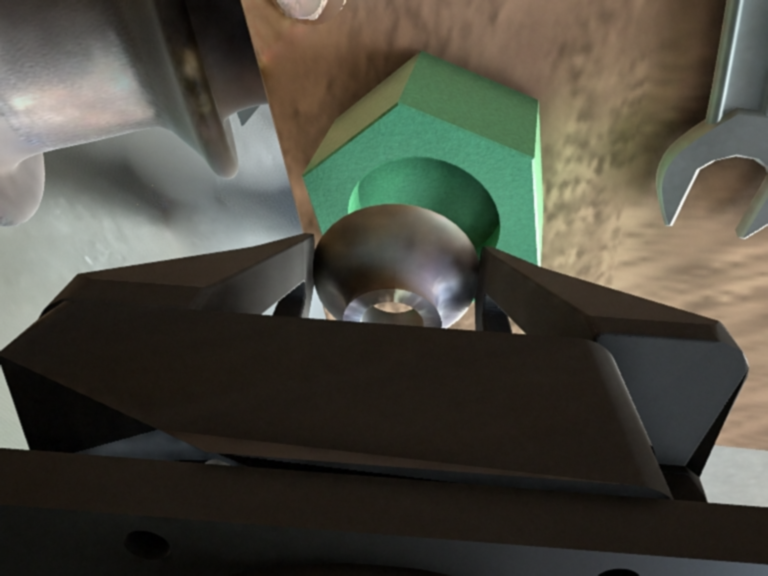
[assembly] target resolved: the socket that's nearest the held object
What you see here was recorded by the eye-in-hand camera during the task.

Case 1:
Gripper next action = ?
Swing the held object's back end 9° left, pivoting on its leading end. Shift the held object 3.6 mm right and 2.5 mm away from the camera. Then guide it straight in.

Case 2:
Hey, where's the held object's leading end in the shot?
[395, 267]

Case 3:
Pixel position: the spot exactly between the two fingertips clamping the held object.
[396, 263]

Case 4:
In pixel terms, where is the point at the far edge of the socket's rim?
[405, 279]

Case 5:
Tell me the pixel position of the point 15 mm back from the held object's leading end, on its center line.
[393, 308]

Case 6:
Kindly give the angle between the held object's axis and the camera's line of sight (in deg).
42°

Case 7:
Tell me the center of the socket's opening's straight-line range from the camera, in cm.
17.5 cm

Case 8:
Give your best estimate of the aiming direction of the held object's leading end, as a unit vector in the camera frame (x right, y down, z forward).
[0.06, -0.69, 0.72]

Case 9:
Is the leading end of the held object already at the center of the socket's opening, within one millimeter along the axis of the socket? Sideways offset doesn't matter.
No

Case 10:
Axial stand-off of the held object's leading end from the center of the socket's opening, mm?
23.7 mm

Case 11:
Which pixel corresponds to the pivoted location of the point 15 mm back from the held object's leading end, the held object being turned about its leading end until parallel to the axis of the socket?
[383, 306]

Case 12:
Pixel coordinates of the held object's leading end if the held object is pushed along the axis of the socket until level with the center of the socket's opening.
[412, 214]
